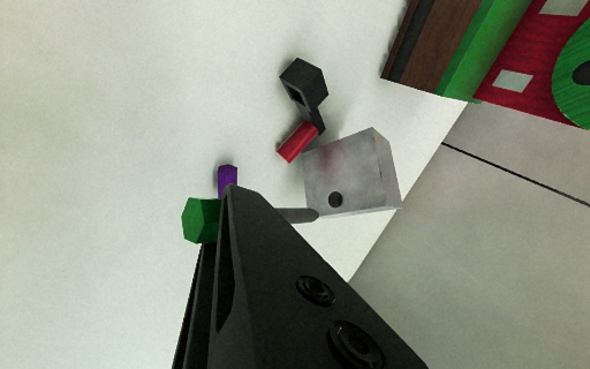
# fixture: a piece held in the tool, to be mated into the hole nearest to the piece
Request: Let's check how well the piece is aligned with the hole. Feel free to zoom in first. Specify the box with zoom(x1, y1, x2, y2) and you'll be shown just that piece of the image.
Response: zoom(250, 160, 370, 280)
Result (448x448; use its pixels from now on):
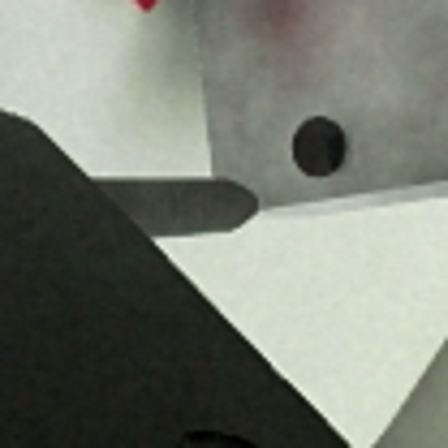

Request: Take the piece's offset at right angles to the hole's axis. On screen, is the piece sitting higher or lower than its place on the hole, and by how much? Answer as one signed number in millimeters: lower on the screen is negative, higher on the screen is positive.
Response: -10 mm

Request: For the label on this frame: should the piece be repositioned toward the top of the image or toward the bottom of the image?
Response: Top

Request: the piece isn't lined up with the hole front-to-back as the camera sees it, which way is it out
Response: forward, toward the camera

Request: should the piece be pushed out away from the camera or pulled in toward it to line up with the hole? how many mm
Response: pushed out away from the camera, 3 mm

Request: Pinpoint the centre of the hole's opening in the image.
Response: (318, 147)

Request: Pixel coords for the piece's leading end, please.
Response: (247, 205)

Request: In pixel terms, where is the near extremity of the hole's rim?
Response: (346, 148)

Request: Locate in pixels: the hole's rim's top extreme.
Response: (320, 116)

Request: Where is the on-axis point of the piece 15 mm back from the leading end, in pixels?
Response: (185, 207)

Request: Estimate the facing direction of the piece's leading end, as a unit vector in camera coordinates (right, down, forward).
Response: [0.64, 0.08, 0.77]

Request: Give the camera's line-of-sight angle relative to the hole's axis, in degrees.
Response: 29.1

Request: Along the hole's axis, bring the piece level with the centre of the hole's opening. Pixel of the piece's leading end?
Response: (329, 206)

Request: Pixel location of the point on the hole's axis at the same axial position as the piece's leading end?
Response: (236, 136)
